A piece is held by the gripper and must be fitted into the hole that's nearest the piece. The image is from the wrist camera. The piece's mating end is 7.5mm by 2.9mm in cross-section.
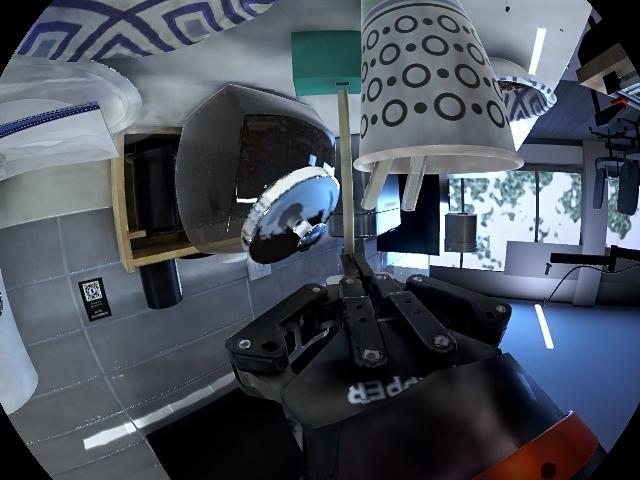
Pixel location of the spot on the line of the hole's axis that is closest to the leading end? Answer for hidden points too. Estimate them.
(343, 91)

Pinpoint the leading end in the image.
(342, 90)

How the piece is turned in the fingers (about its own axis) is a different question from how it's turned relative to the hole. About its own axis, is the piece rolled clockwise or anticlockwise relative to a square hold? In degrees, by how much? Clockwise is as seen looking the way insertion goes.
Hard to tell from this view: somewhere between 11° anticlockwise and 56° anticlockwise. I'd look again from closer, or from another side.

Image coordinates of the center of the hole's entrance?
(342, 83)

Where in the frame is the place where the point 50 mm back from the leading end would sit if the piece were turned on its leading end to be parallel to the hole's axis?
(347, 155)

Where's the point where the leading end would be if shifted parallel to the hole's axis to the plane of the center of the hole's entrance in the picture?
(341, 82)

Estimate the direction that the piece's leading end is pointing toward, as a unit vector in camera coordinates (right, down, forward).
[-0.04, -0.99, -0.15]

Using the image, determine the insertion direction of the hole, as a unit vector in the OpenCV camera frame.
[-0.06, -0.98, -0.17]

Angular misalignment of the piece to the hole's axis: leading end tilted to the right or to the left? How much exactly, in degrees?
right, 1°

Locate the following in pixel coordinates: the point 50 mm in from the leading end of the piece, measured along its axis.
(346, 155)

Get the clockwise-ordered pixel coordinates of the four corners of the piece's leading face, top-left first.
(337, 90), (347, 88), (347, 90), (337, 91)

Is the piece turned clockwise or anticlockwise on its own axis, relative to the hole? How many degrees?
Hard to tell from this view: probably between 4° clockwise and 41° anticlockwise. I'd look again from closer, or from another side.

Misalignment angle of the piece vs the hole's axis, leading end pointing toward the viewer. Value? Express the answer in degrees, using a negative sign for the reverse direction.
-1
